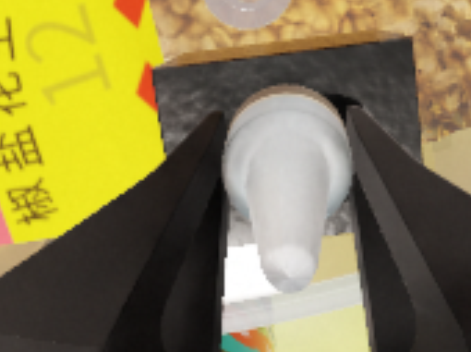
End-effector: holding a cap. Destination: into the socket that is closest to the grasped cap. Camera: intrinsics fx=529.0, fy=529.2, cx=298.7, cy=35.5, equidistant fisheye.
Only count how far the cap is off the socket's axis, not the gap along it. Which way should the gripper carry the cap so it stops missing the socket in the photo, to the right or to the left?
It should carry it to the right.
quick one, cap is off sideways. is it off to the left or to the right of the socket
to the left
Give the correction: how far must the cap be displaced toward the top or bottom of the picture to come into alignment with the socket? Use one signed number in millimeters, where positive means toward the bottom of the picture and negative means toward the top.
+3.5 mm
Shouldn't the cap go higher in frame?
No
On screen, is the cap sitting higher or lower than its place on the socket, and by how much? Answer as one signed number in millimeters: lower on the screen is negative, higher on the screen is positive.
+3.5 mm
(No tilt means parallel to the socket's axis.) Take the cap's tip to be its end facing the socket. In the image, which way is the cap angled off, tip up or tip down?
Tip up
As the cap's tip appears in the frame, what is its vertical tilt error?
Tip tilted up
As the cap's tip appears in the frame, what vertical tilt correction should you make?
Tip tilted down
